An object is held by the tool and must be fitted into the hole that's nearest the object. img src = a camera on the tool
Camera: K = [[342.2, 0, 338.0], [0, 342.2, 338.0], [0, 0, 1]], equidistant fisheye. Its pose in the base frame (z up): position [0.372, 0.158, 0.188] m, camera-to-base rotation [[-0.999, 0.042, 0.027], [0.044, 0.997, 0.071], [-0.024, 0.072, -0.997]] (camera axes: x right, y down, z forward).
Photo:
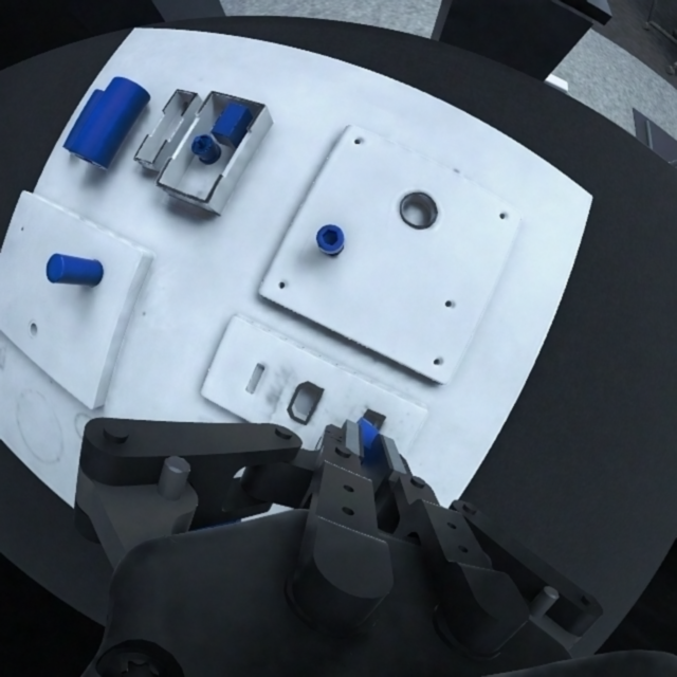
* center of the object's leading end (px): [355, 434]
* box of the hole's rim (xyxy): [352, 413, 381, 449]
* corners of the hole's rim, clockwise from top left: [368, 413], [381, 419], [364, 449], [352, 444]
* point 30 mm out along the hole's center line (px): [370, 454]
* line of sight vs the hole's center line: 20 degrees
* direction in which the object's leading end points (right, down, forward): [0.02, -0.05, 1.00]
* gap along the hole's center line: 13 mm
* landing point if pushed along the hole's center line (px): [354, 425]
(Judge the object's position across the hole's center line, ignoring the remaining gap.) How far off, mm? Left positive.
6 mm
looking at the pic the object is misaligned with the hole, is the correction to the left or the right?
to the right
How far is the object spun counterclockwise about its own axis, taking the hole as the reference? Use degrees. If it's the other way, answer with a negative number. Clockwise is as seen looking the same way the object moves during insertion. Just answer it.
-12
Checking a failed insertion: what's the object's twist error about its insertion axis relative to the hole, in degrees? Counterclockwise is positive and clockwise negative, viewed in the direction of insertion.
-12°
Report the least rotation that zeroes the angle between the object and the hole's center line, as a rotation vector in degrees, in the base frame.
[-1, 0, 0]
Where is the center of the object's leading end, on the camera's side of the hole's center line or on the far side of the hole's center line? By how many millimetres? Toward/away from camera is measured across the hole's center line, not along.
4 mm to the camera's side
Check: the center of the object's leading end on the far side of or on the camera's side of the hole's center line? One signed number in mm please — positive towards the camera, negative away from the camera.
4
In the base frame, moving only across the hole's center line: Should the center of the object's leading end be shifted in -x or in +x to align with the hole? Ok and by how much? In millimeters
6 mm -x
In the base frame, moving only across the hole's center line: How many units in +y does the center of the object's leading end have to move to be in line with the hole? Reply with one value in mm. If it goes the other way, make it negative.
4
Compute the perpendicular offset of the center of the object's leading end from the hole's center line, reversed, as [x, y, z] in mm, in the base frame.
[-6.3, 3.9, 0.0]
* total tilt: 1 degree
